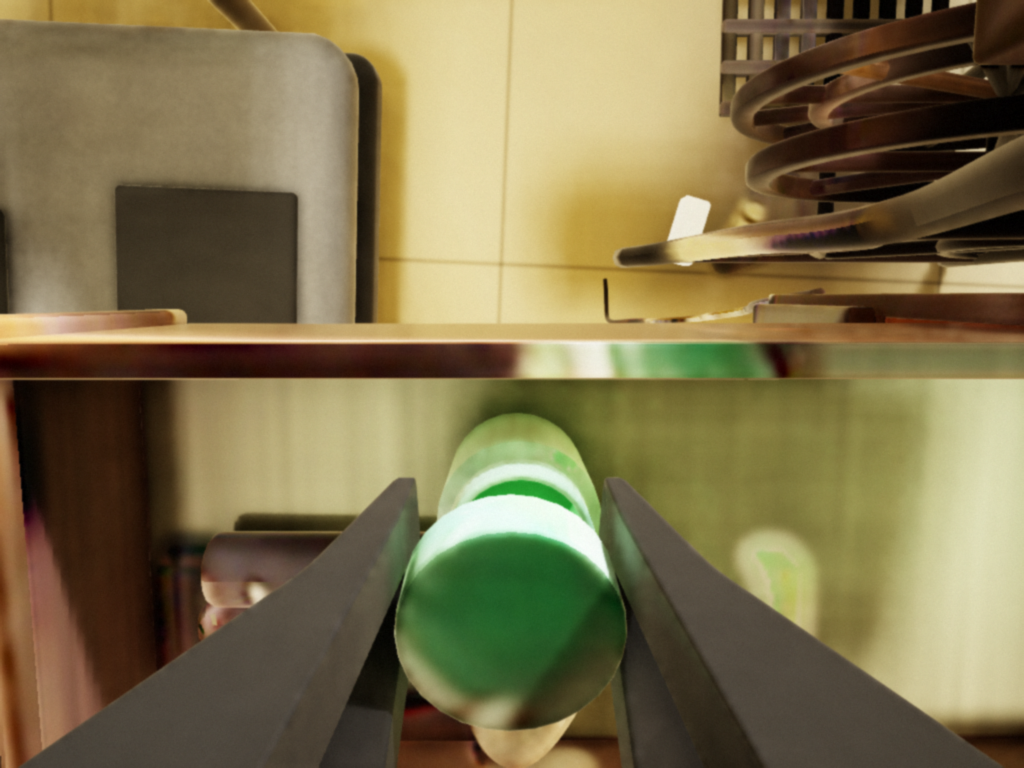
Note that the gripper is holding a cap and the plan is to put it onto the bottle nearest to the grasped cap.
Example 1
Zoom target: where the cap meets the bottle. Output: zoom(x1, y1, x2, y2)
zoom(340, 410, 670, 740)
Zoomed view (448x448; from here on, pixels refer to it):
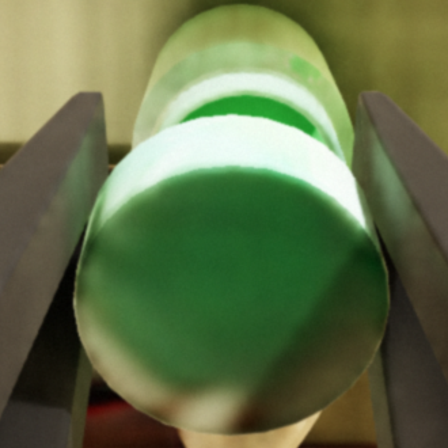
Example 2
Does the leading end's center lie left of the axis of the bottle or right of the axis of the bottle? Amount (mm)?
left, 1.8 mm
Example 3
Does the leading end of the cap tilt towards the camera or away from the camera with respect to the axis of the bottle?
towards
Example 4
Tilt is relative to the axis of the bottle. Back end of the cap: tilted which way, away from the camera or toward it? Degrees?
Away from the camera, 10°
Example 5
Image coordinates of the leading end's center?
(230, 243)
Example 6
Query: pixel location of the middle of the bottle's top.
(245, 185)
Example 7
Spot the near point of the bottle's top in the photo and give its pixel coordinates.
(242, 83)
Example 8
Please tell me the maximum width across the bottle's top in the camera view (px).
207 px
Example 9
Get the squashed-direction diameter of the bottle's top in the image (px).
196 px
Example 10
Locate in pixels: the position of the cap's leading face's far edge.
(234, 364)
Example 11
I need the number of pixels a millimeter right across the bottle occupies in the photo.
8.3
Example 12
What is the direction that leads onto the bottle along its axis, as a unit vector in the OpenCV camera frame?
[0.00, -0.12, 0.99]
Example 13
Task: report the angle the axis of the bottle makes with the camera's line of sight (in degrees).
19°
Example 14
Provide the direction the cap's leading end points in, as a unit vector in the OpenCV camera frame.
[-0.01, -0.28, 0.96]
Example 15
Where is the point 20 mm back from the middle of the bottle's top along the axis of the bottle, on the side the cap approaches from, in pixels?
(248, 252)
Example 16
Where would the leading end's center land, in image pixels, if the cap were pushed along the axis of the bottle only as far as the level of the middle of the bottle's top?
(230, 185)
